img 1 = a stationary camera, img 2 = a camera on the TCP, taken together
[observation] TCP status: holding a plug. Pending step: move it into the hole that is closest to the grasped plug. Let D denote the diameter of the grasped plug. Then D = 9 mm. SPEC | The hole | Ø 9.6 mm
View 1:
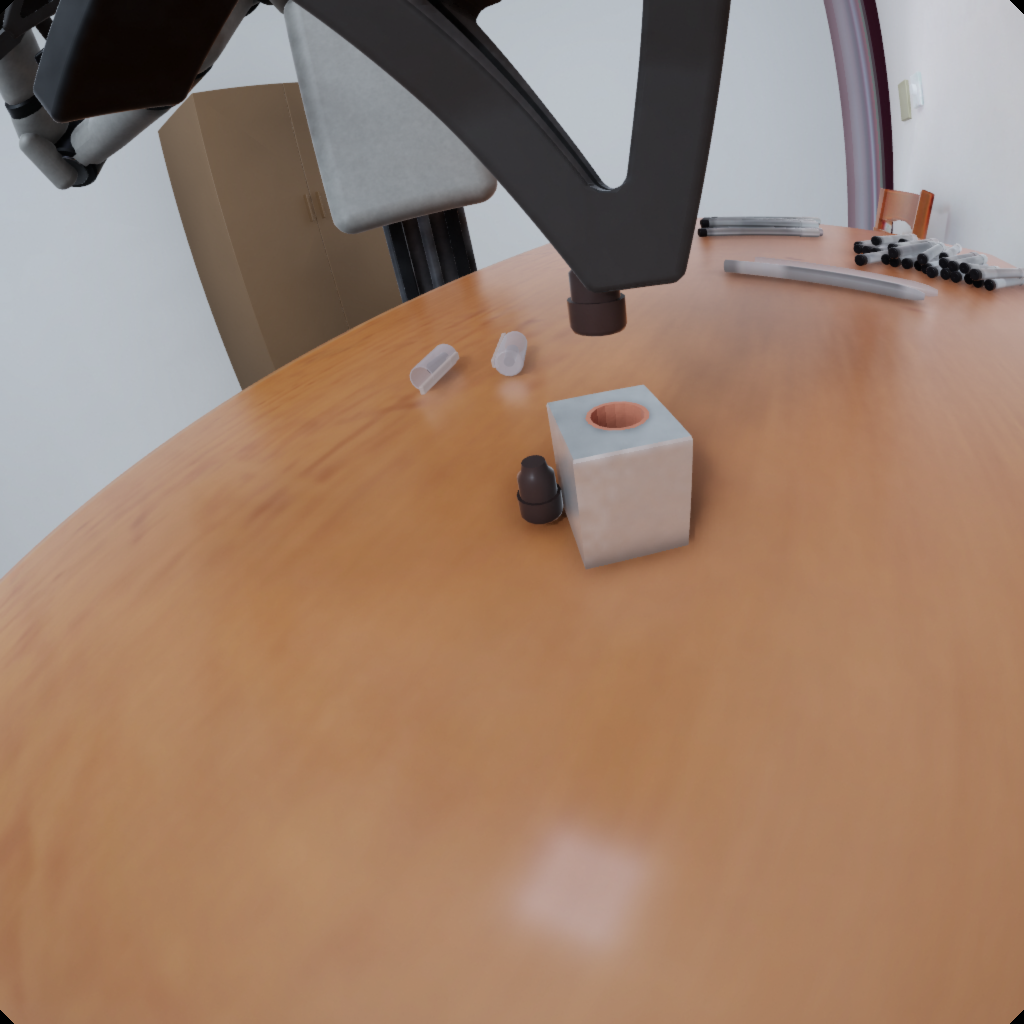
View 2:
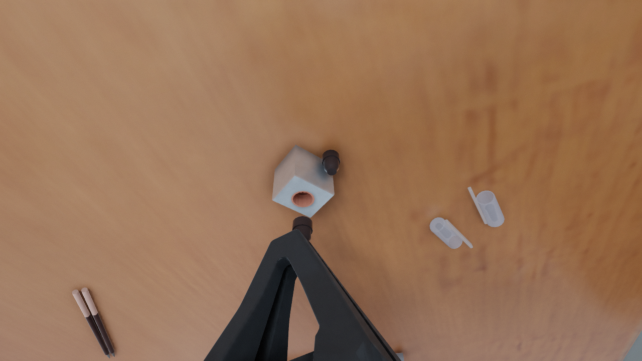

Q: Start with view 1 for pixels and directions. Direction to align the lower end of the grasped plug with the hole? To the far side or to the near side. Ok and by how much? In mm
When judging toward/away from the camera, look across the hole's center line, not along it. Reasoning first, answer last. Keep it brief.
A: View 1: leading end at (599, 330), hole at (617, 415)
View 2: leading end at (302, 221), hole at (302, 199)
Let g be the gap along the axis, d the offset away from view 1's camera, and s the offset to the right in view 1
s ≈ -1.7 mm
In view 1 it looks 13.8 mm out along the axis: 0.89 g + 0.45 d = 13.8
In view 2 it looks -0.1 mm across the axis (right is positive): 0.66 d - 0.75 s = -0.1
Solving: g = 16.6 mm, d = -2.1 mm
Answer: 2.1 mm to the far side
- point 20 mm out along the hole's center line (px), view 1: (606, 306)
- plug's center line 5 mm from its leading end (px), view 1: (596, 301)
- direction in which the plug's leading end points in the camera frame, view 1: [0.16, 0.79, 0.59]
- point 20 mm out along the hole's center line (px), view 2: (302, 230)
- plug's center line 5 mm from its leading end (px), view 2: (302, 229)
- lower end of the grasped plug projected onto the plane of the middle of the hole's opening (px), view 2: (302, 195)
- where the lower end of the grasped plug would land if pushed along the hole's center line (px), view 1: (608, 420)

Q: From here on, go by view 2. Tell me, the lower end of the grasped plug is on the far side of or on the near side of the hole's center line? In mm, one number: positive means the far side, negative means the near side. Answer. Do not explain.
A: -2.6

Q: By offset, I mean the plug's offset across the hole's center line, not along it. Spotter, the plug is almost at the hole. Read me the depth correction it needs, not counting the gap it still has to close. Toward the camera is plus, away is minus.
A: -2.6 mm
